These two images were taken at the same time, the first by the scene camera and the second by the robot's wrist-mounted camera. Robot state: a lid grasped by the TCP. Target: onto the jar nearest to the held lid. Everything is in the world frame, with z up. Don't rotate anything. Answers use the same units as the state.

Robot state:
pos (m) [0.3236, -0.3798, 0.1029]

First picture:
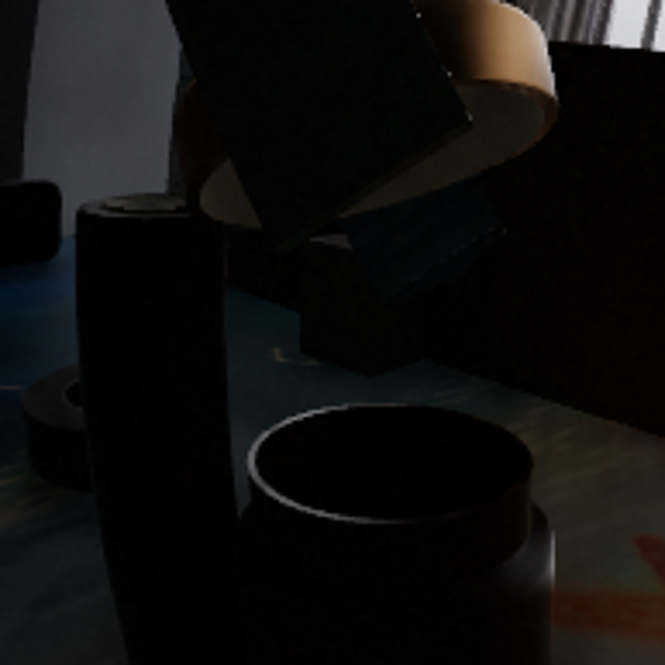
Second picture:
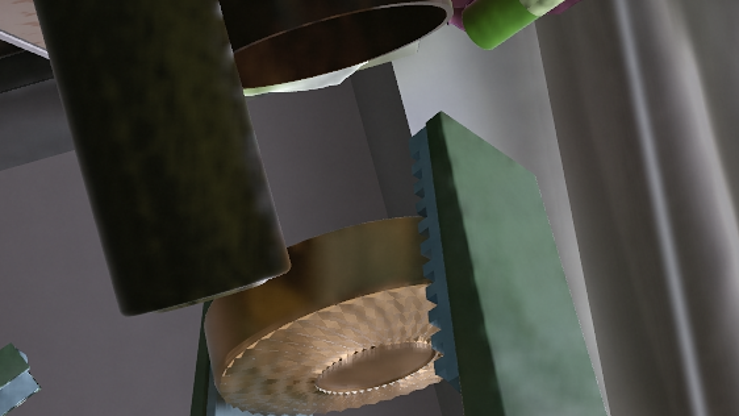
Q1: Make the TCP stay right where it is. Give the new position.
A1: [0.3236, -0.3798, 0.1029]
